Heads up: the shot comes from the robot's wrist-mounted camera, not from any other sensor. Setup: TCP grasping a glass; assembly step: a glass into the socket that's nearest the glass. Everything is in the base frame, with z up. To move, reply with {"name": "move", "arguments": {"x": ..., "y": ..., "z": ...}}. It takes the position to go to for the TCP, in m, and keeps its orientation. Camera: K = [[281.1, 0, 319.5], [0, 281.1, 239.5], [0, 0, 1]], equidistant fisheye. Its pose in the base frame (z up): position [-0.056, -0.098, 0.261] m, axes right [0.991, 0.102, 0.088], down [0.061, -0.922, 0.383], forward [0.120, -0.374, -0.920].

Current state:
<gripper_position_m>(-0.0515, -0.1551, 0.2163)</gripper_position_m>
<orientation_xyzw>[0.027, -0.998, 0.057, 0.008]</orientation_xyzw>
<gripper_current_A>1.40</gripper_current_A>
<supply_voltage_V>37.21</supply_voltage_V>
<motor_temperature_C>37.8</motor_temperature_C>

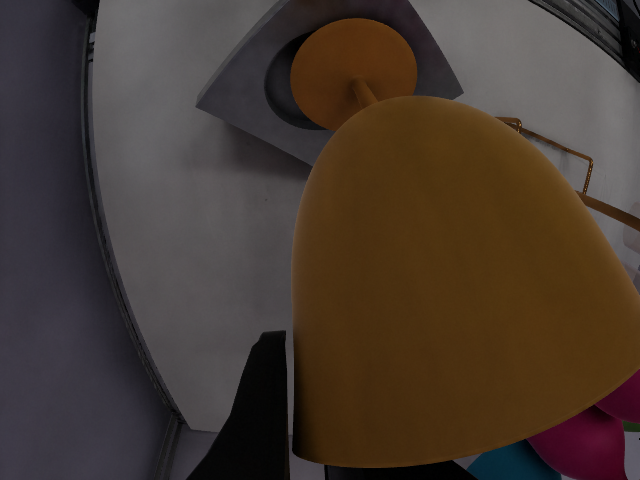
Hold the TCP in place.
{"name": "move", "arguments": {"x": -0.0515, "y": -0.1551, "z": 0.2163}}
